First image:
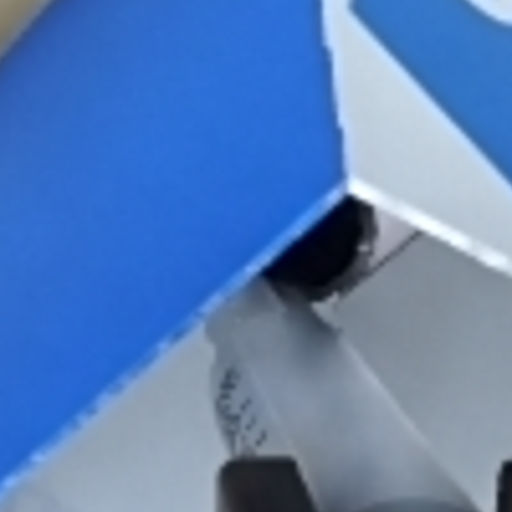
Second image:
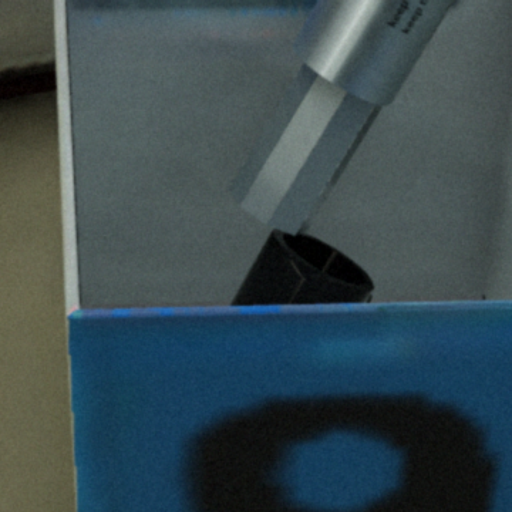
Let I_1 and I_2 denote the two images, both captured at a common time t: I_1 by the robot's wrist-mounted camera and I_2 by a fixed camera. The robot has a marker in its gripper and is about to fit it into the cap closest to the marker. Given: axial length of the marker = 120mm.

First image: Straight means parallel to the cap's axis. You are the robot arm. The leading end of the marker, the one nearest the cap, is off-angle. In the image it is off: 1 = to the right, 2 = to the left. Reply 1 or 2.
2

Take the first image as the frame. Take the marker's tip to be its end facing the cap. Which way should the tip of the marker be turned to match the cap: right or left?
Right

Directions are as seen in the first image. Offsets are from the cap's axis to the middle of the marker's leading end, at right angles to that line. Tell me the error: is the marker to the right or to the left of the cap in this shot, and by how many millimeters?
To the left, 7.0 millimeters

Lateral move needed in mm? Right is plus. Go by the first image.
7.0 mm

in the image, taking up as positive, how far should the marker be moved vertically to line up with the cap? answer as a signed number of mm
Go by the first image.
+14.0 mm

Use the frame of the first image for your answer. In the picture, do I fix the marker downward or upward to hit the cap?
Fix it upward in the picture.
